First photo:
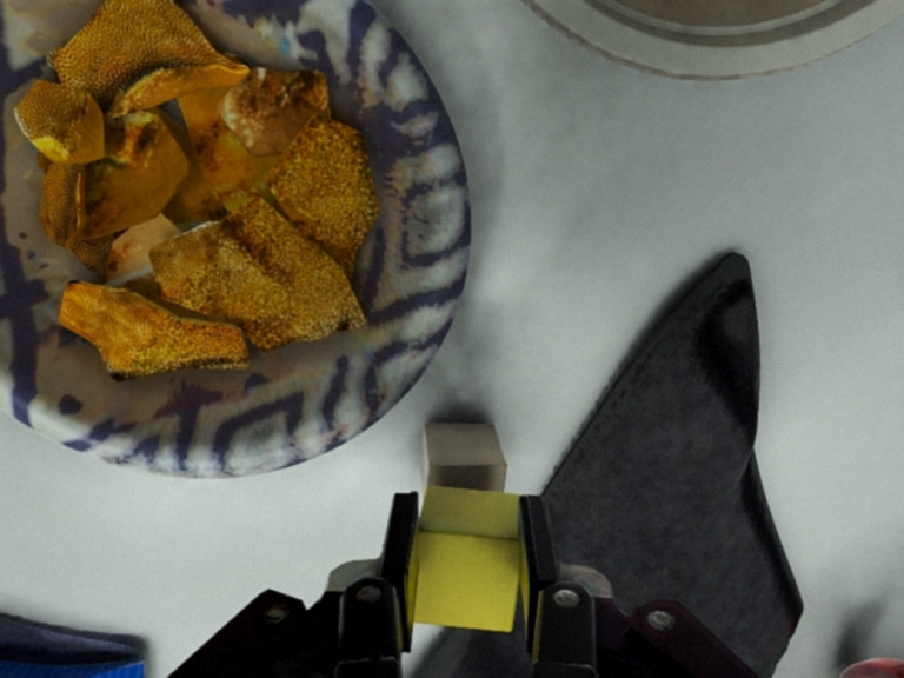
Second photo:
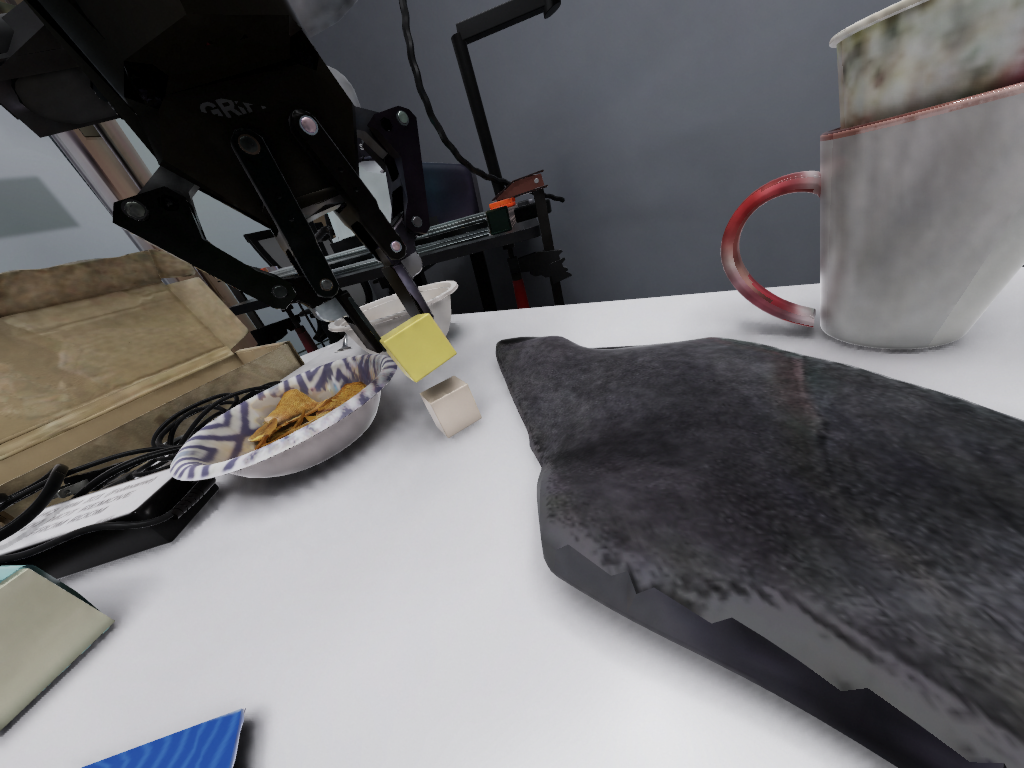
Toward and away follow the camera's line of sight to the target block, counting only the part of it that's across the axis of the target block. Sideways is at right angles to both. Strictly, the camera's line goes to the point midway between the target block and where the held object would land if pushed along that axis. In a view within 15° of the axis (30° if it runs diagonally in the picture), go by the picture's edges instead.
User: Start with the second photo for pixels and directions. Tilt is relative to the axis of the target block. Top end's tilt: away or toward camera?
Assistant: away
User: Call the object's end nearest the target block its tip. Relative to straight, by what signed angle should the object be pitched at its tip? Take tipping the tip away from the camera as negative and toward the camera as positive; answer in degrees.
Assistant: -6°
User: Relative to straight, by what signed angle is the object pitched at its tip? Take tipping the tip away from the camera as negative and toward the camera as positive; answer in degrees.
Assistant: +6°
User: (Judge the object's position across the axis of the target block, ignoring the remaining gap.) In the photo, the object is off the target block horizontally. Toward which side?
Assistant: The left side
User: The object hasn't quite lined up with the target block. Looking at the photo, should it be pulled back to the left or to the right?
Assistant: It should be pulled back to the right.
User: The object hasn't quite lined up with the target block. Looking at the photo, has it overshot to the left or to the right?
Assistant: It has overshot to the left.
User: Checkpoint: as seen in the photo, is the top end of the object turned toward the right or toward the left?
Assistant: left
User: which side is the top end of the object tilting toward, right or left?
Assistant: left
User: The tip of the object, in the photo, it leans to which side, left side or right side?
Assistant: right
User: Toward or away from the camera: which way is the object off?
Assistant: Toward the camera
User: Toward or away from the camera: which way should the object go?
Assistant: Away from the camera
